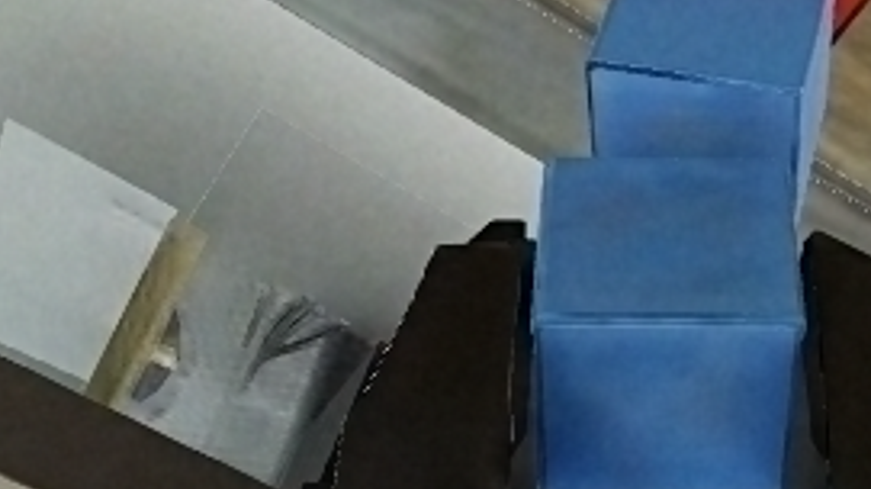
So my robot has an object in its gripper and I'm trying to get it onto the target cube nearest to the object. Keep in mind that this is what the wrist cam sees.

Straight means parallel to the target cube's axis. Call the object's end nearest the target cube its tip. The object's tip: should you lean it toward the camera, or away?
toward
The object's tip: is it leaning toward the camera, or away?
away
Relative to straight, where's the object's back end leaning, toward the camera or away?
It's leaning toward the camera.
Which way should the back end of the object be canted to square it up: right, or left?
It should be canted left.
